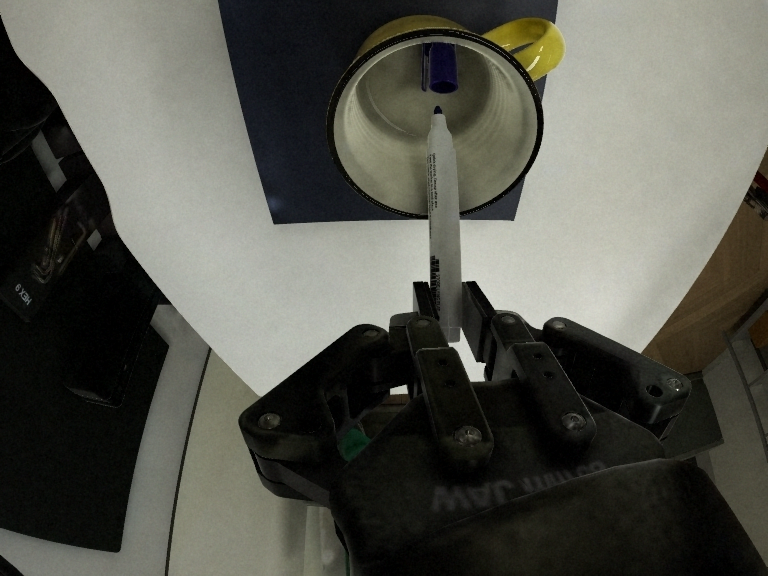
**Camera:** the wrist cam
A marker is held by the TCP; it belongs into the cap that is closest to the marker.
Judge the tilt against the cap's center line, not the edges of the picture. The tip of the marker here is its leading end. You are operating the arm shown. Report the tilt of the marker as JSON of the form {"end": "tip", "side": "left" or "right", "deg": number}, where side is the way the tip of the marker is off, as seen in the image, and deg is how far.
{"end": "tip", "side": "left", "deg": 3}

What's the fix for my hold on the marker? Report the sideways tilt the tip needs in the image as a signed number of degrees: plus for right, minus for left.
3°

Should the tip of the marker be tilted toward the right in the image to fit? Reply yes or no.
yes

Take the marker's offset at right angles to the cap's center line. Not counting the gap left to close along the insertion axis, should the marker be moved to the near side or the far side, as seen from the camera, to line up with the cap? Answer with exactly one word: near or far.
near

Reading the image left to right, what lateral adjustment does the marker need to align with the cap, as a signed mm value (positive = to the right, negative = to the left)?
+3.4 mm

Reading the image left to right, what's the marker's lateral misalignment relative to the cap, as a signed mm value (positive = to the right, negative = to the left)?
-3.4 mm

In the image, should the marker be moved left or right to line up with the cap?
Right

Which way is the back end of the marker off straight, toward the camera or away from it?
Toward the camera, by 7°.

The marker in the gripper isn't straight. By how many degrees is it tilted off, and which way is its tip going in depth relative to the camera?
7°, tip away from the camera

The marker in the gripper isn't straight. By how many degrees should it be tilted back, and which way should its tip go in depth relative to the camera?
7°, tip toward the camera
